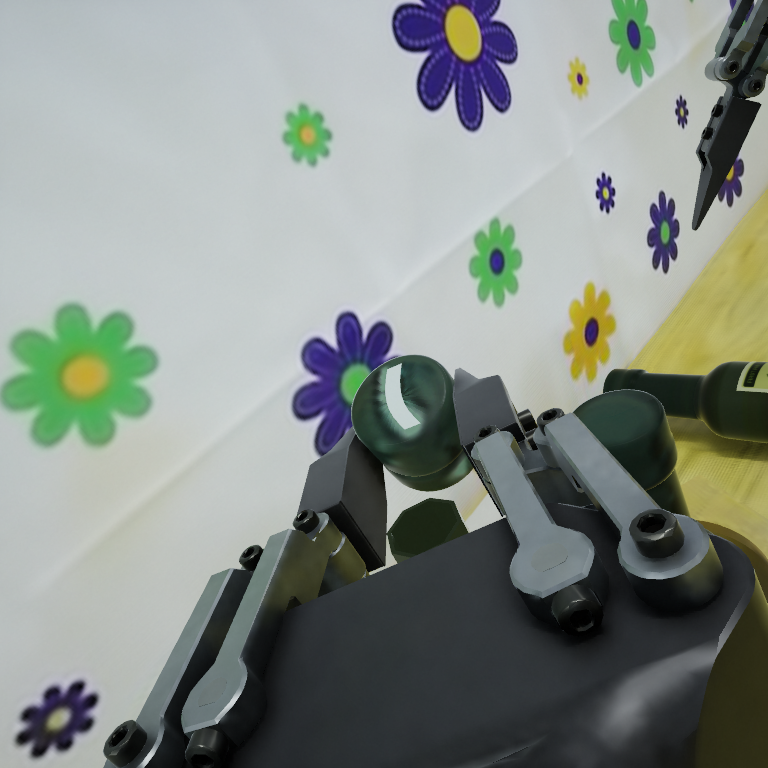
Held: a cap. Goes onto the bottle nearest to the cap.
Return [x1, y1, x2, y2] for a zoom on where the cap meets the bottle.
[310, 350, 640, 680]
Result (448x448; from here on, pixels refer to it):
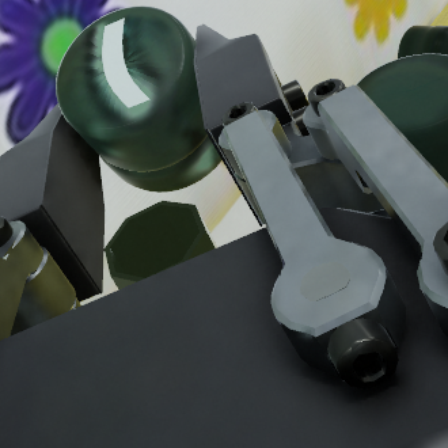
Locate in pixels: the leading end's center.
(173, 130)
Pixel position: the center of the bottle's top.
(153, 239)
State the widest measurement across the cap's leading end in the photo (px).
138 px
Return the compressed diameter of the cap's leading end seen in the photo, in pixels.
112 px
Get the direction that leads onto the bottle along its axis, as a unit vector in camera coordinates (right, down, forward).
[0.43, 0.80, 0.42]
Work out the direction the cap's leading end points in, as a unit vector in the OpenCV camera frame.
[0.44, 0.53, 0.72]
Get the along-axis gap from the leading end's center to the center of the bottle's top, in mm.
23.4 mm
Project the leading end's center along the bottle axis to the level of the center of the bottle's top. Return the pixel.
(211, 205)
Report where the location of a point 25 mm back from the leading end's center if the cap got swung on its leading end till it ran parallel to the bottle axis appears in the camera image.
(127, 41)
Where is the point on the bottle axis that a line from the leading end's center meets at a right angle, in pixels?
(111, 166)
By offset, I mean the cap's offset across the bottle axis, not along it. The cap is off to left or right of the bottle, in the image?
Right
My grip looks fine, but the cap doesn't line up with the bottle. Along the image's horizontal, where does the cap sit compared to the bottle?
To the right of it.
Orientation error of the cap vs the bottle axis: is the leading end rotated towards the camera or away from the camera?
Away
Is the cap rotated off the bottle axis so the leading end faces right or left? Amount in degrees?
Right, 8°
